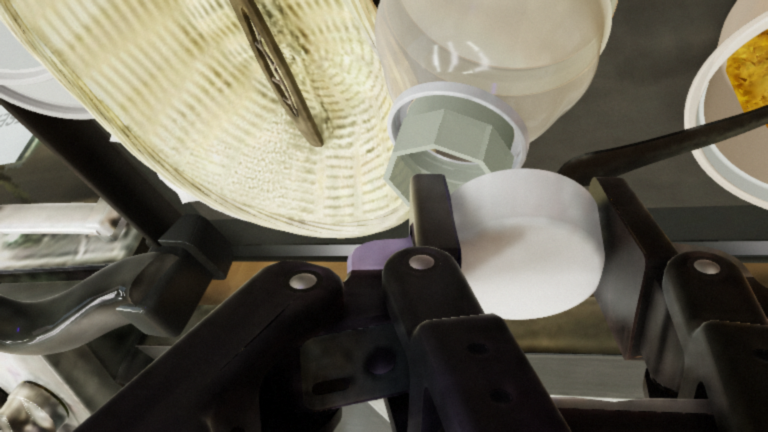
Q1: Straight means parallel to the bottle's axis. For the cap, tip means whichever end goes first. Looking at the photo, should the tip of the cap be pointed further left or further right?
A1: It should be pointed further right.
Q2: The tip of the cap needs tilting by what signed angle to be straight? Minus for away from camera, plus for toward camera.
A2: +8°
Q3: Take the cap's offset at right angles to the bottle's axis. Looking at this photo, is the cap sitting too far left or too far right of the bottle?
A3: It's sitting too far right.
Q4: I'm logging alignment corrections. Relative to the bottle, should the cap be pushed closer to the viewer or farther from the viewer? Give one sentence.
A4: It should be pushed farther from the viewer.
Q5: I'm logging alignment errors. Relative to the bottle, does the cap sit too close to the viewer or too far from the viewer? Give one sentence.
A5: It sits too close to the viewer.
